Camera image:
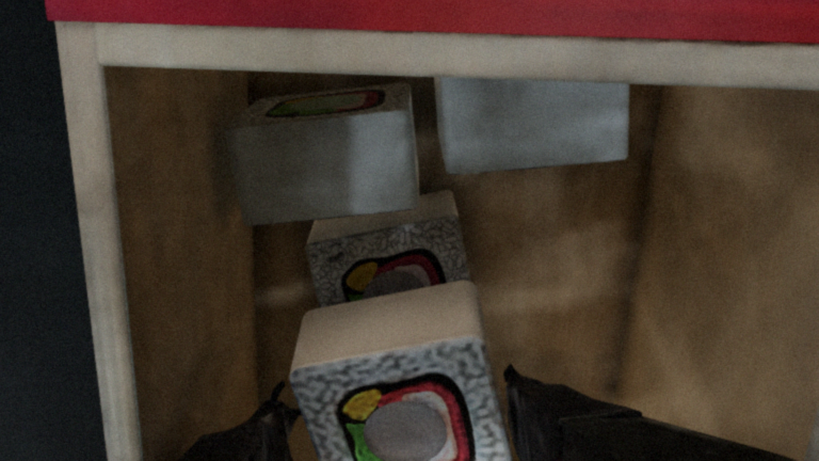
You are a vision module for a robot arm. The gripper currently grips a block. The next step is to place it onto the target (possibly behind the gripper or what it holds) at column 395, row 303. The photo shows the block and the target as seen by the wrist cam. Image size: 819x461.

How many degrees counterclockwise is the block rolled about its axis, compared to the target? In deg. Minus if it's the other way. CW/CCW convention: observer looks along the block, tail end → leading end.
1

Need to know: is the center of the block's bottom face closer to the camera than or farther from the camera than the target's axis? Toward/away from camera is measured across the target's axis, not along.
farther

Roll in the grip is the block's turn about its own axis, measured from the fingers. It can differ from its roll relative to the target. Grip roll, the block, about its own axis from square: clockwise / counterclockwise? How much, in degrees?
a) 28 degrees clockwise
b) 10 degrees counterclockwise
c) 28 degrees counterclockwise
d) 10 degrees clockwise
b

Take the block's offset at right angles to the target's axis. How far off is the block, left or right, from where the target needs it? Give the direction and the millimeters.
2.4 mm right

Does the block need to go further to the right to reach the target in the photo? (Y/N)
N

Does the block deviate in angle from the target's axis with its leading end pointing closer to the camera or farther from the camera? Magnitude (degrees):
8 degrees closer

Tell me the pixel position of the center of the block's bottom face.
(406, 361)

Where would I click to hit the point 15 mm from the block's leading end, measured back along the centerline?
(406, 408)

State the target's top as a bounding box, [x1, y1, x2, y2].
[300, 215, 485, 383]

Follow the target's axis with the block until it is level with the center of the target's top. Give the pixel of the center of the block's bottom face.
(405, 327)

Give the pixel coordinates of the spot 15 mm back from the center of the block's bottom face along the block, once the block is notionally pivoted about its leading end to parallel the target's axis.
(407, 400)

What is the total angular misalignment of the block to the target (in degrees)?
8
